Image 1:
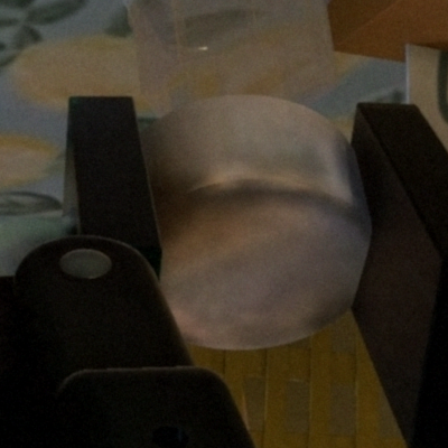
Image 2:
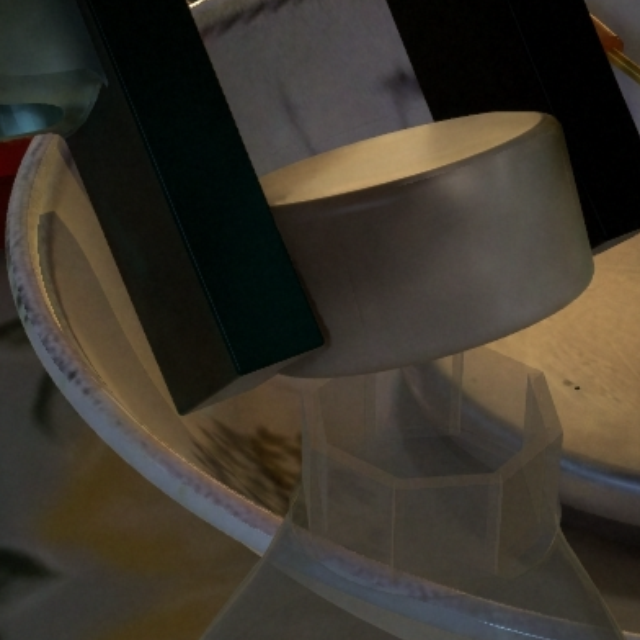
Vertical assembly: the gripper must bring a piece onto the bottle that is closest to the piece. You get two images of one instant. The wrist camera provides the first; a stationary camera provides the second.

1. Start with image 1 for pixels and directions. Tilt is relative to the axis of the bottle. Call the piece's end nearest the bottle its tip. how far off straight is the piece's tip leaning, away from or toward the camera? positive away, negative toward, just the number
+26°

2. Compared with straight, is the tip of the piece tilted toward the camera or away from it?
The tip is tilted 26° away from the camera.

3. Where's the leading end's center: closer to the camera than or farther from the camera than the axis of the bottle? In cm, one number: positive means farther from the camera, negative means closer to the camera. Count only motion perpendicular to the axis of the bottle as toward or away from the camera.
0.16
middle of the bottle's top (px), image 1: (239, 89)
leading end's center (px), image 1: (233, 182)
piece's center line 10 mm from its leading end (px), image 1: (242, 244)
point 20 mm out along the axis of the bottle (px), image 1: (262, 252)
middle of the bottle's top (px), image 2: (429, 408)
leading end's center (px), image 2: (428, 321)
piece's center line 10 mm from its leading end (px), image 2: (396, 204)
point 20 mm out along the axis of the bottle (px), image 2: (437, 205)
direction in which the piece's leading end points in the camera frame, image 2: [0.26, 0.93, 0.26]
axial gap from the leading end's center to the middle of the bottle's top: 1.07 cm
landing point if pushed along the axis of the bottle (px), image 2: (424, 426)
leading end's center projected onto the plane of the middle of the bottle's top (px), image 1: (222, 97)
